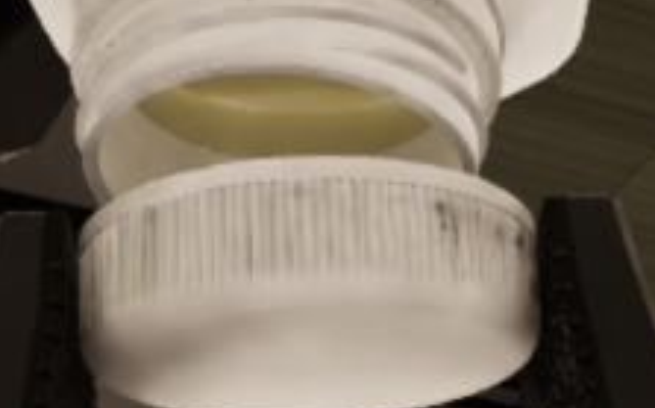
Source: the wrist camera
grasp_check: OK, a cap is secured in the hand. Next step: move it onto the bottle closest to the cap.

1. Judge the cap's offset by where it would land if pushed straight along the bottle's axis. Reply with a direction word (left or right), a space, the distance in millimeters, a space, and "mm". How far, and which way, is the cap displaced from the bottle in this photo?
right 2.7 mm
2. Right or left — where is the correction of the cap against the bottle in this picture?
Left
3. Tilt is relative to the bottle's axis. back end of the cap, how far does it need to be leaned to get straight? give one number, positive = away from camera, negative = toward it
-10°
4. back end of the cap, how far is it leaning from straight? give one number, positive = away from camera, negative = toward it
+10°
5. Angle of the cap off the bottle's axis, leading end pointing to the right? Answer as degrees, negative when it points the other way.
-5
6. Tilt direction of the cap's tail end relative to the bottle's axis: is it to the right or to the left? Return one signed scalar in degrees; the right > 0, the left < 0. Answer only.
+5
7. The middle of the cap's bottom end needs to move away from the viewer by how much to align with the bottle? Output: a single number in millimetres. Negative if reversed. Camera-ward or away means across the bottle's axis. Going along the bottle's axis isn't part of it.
-0.6
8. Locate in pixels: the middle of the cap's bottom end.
(308, 242)
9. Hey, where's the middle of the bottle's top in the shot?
(280, 180)
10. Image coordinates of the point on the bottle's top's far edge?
(277, 275)
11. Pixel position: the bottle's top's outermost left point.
(80, 169)
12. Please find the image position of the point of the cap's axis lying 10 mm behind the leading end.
(312, 352)
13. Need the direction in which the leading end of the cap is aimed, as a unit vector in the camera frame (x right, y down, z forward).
[-0.04, -0.94, 0.33]
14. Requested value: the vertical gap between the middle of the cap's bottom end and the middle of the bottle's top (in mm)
5.8 mm
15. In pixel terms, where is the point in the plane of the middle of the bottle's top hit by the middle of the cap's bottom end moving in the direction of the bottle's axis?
(310, 185)
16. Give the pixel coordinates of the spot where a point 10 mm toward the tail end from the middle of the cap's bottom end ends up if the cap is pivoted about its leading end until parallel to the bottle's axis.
(303, 344)
